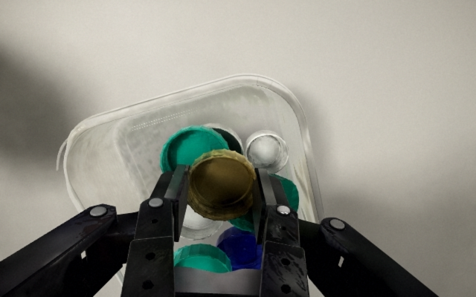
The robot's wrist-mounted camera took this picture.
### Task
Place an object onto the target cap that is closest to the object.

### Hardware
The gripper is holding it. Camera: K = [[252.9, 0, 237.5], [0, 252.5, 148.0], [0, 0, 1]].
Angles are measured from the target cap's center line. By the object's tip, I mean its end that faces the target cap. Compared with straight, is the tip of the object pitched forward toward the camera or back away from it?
The tip is pitched forward toward the camera.

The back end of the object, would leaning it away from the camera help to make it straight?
No

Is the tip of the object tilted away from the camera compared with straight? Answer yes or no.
no

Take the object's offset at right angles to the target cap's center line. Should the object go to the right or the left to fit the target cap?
It should go to the left.

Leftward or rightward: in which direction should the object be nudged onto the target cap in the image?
Leftward

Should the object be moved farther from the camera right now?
No

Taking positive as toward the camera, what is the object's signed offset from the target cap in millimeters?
-6.8 mm

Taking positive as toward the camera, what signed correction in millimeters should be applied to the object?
+6.8 mm
